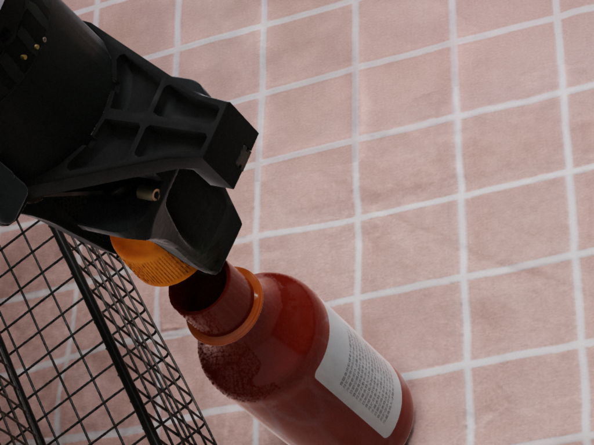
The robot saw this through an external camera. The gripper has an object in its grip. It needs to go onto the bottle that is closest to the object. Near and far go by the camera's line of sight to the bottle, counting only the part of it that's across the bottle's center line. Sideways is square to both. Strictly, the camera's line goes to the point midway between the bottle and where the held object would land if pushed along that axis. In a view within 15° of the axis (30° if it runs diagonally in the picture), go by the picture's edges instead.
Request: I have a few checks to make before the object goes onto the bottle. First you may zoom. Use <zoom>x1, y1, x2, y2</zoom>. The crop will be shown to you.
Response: <zoom>60, 140, 270, 350</zoom>
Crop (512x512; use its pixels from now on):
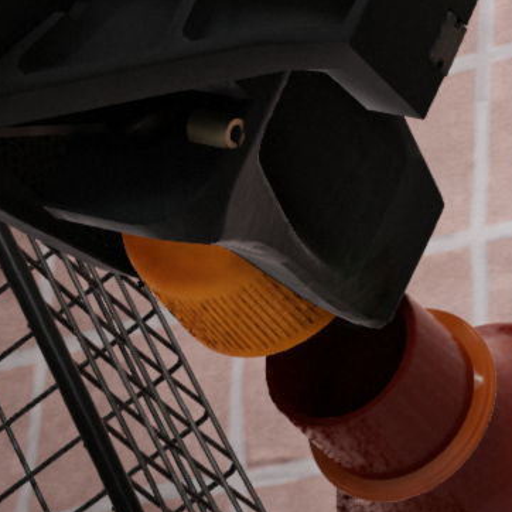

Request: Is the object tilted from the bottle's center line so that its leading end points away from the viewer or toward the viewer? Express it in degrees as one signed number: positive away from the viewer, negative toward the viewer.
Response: -1.1

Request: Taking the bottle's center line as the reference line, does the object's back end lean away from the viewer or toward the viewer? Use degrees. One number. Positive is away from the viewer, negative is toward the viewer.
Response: 1.1

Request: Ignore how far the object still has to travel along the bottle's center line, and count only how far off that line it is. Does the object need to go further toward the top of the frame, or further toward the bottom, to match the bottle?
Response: Further toward the bottom

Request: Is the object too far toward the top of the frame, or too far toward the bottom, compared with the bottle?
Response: Too far toward the top

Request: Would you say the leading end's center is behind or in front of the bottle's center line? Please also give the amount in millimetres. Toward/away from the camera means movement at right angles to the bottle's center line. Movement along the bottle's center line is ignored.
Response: behind, 16.8 mm

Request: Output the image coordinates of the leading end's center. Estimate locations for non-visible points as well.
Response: x=275, y=257

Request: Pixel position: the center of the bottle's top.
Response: x=339, y=348

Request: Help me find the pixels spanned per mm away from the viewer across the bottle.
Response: 5.5

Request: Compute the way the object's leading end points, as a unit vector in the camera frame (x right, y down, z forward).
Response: [0.43, 0.47, 0.77]

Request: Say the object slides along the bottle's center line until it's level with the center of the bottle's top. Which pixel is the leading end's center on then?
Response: x=288, y=269

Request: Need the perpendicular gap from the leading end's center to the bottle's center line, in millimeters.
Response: 17.2 mm
